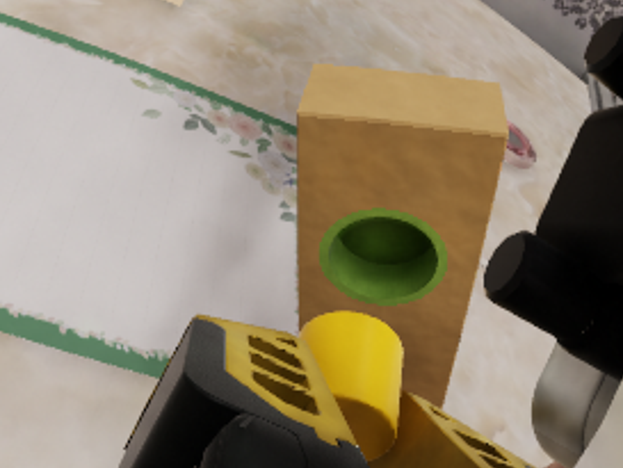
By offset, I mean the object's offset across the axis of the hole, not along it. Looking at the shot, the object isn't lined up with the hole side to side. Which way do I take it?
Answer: Right

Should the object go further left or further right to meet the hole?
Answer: right

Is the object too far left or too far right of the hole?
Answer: left

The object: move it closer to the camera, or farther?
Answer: Farther

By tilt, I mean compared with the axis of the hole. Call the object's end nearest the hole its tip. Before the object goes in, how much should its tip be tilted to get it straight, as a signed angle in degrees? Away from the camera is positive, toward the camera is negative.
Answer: -4°

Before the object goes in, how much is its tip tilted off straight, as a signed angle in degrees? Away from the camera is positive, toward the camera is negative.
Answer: +4°
